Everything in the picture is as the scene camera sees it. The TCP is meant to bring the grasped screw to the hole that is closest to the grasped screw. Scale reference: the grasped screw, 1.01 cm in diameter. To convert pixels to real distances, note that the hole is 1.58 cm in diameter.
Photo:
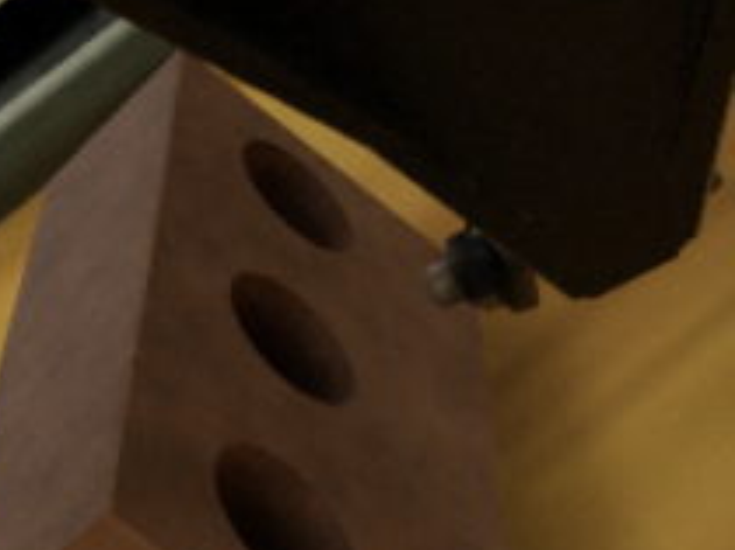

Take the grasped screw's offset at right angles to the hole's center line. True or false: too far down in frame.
True
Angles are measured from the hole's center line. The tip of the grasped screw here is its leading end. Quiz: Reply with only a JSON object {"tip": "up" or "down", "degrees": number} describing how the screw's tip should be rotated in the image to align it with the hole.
{"tip": "down", "degrees": 15}
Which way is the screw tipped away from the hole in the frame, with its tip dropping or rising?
rising
